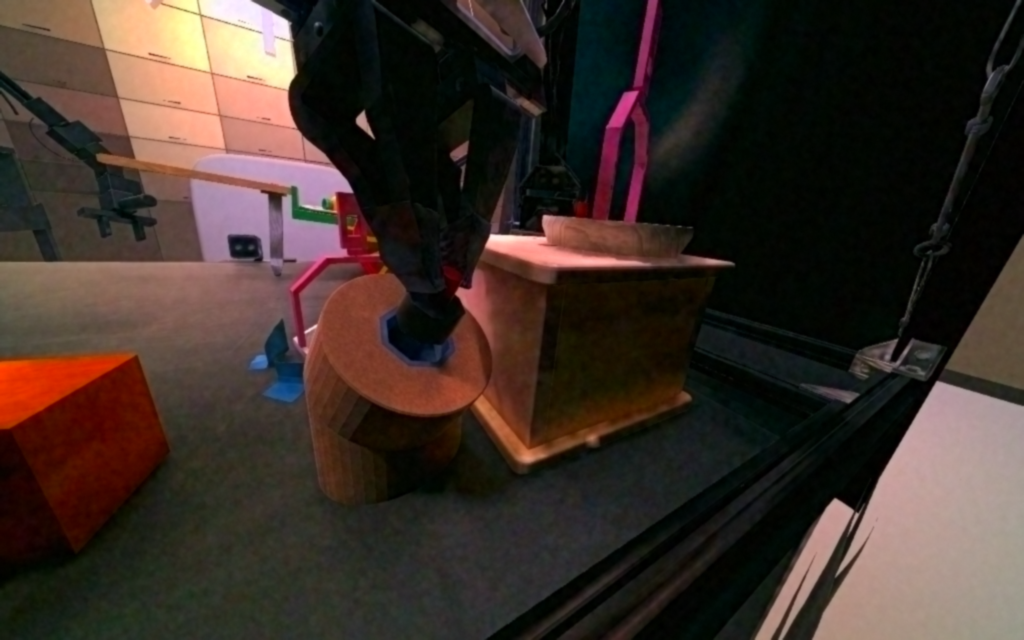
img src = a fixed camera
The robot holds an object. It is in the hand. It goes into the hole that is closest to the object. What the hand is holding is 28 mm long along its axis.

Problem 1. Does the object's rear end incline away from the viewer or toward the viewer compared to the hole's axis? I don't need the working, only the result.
Away
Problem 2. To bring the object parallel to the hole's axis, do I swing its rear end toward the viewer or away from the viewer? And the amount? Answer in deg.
Toward, 6 deg
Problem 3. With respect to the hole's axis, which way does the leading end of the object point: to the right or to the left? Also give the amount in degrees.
Right, 3 deg
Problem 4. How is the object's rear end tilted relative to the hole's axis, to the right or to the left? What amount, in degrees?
Left, 3 deg
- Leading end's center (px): (424, 324)
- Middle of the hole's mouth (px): (419, 334)
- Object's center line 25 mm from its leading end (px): (448, 280)
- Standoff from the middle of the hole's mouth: 7.3 mm
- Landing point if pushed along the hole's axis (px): (417, 334)
